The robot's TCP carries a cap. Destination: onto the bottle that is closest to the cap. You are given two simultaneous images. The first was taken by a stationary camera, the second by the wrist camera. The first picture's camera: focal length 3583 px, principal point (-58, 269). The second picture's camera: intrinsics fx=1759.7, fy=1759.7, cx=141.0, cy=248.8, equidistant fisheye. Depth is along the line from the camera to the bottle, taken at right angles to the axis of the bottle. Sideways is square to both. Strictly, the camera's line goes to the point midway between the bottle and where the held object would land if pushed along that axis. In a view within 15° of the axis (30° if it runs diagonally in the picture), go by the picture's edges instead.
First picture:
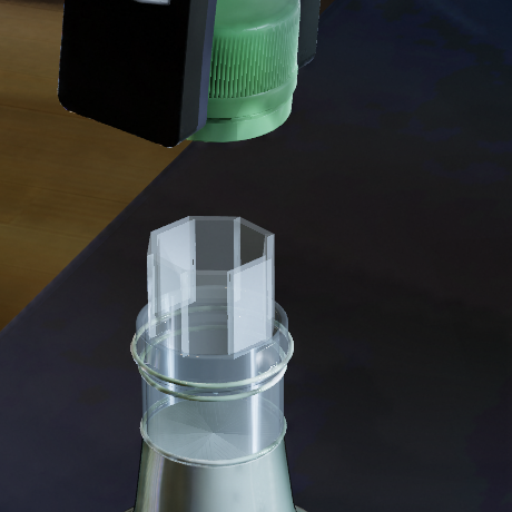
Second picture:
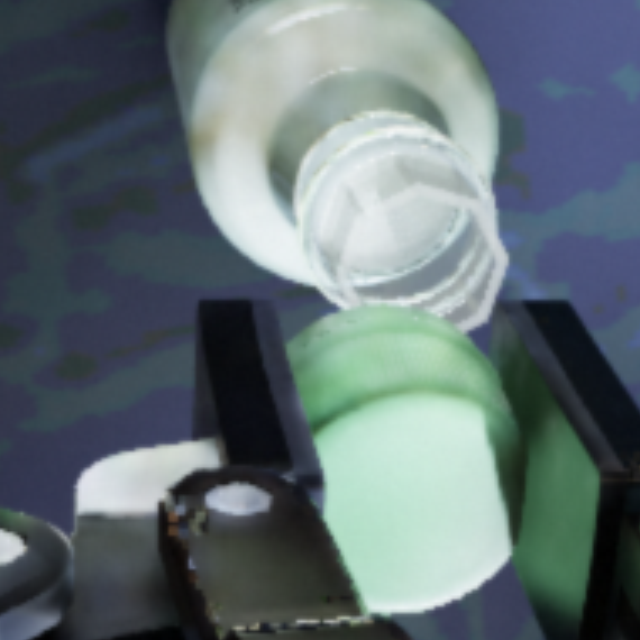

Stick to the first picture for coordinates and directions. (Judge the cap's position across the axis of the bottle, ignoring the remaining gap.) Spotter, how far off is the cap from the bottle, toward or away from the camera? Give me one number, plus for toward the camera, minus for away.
+11.7 mm
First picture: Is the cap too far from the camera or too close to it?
Too close to the camera, by 11.7 mm.
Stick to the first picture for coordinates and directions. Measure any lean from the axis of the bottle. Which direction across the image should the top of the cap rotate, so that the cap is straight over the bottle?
Left
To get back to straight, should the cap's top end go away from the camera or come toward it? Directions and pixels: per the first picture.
Away
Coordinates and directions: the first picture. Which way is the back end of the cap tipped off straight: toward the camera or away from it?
The back end is tipped toward the camera.
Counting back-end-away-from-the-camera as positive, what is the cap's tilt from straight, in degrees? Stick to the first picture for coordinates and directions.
-2 degrees
